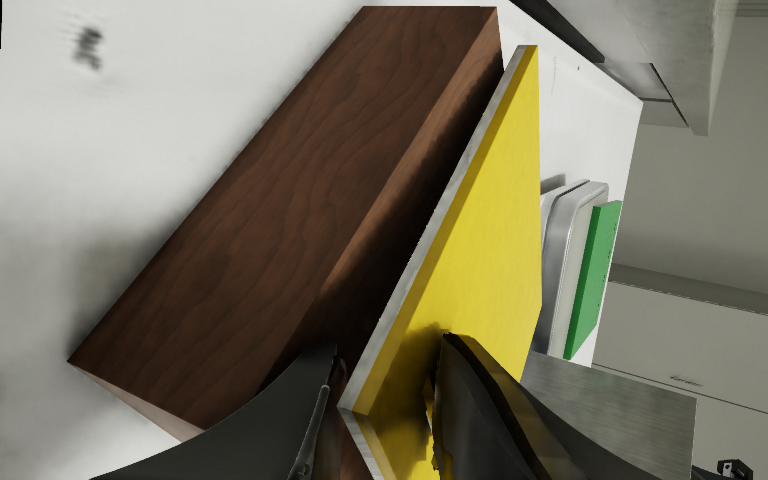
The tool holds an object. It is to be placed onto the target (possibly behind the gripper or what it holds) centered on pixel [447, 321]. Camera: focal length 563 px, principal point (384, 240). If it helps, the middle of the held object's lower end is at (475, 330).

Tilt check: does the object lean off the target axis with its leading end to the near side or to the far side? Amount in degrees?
3.0° to the near side
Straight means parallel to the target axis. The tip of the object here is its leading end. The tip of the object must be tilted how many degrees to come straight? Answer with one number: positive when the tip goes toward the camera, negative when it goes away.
-3.0°
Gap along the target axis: 8.9 mm
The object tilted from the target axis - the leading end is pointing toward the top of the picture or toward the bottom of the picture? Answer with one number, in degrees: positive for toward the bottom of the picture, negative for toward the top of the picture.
+3.4
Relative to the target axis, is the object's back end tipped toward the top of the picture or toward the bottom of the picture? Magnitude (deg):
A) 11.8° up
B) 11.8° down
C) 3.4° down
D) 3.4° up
D
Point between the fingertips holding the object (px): (393, 378)
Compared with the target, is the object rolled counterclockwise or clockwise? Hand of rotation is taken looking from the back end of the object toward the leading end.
Clockwise
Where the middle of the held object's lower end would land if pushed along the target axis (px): (448, 322)
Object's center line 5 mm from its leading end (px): (491, 334)
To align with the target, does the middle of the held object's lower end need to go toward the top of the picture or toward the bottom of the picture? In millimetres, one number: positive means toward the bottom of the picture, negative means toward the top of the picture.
-0.2
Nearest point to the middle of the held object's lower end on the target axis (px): (474, 329)
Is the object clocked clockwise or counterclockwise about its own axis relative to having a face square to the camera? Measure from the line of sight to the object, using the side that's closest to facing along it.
Clockwise
